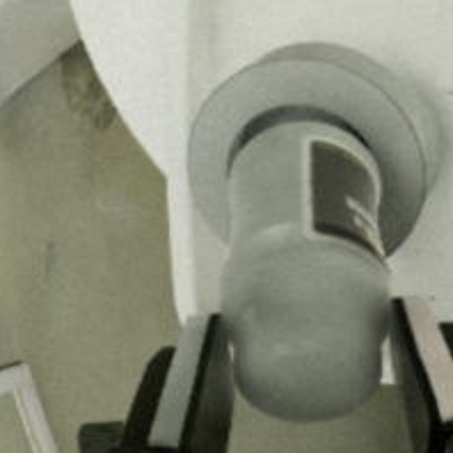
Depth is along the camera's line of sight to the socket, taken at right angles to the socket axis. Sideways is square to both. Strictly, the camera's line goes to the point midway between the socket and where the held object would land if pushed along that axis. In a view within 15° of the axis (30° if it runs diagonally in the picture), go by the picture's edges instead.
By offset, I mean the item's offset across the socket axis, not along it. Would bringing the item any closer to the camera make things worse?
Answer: Yes

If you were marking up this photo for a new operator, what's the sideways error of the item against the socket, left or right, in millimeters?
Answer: Right, 2.0 mm

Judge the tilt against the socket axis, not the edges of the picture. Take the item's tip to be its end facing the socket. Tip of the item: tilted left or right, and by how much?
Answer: Left by 13°

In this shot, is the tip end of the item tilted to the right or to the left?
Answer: It's tilted to the left.
